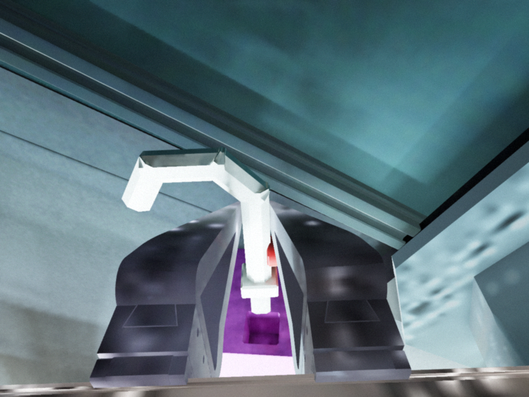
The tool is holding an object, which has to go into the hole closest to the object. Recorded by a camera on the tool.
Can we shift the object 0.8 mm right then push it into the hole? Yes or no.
No. That move goes the wrong way. Swing the object's back end 6.9° toward the camera, pivoting on its leading end. Roll it 6.4° clockwise, as seen from its back end. Move the object 0.8 mm left. Then guide it straight in.
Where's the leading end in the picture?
(261, 309)
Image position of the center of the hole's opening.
(261, 327)
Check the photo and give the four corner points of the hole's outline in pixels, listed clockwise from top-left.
(246, 310), (280, 312), (278, 345), (242, 343)
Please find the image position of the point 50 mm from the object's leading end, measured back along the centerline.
(257, 234)
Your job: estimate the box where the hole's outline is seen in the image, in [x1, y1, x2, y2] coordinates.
[242, 310, 280, 345]
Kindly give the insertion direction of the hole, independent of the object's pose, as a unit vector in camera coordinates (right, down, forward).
[0.05, 0.79, 0.61]
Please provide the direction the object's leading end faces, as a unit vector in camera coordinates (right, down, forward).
[0.03, 0.86, 0.51]
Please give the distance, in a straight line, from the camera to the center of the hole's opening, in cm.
19.9 cm
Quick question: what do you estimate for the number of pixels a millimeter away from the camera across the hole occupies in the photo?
1.6
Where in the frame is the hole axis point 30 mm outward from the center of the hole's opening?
(258, 295)
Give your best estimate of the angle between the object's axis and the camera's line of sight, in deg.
40.3°
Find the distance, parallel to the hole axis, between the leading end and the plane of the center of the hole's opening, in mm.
18.0 mm
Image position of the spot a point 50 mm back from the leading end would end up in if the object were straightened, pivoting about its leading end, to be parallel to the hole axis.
(254, 243)
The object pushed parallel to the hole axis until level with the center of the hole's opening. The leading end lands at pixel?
(263, 327)
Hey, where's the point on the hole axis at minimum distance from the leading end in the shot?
(259, 308)
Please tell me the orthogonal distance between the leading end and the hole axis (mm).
0.9 mm
